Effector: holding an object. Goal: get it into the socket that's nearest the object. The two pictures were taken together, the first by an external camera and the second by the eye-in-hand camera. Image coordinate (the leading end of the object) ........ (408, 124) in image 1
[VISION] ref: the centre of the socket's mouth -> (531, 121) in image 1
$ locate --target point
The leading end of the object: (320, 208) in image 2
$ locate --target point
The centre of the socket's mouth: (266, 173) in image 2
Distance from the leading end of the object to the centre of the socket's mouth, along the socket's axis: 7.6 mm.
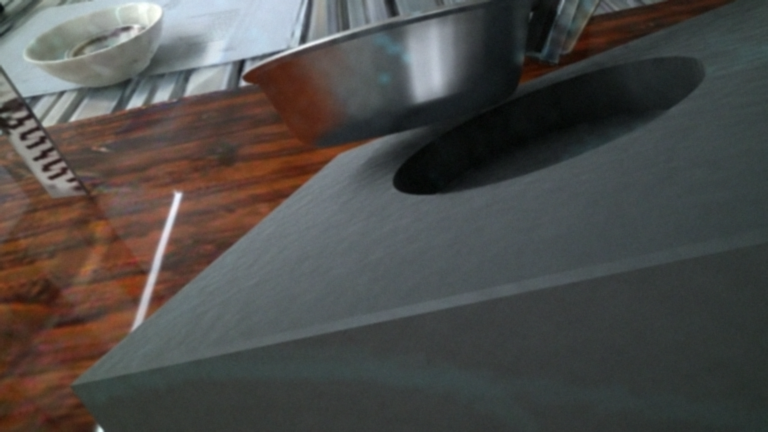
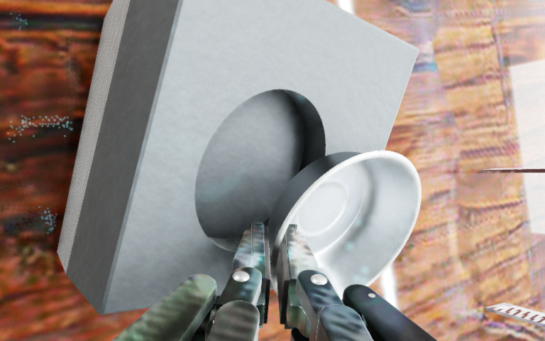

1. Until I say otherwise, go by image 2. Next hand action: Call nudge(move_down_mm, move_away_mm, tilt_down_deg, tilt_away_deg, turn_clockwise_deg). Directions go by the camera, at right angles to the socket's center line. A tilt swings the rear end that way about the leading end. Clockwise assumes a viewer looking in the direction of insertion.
nudge(-2.5, -33.1, -11, 5, 0)
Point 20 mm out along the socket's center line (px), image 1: (500, 35)
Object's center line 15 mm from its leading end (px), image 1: (395, 67)
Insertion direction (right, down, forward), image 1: [0.41, 0.87, 0.28]
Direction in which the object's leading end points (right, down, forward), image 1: [0.24, 0.95, 0.21]
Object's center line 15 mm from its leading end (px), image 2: (341, 227)
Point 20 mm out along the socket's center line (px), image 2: (302, 192)
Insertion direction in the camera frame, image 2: [-0.67, -0.33, 0.67]
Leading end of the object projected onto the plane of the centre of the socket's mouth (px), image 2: (308, 202)
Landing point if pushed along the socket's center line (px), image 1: (420, 150)

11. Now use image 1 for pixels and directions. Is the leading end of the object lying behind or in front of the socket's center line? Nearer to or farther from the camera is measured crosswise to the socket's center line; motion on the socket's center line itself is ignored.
Behind

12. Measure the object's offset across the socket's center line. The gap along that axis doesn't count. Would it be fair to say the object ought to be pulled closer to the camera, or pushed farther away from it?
pulled

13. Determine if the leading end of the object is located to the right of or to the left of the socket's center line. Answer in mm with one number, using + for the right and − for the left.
-27.4

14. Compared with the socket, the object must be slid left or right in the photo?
Right
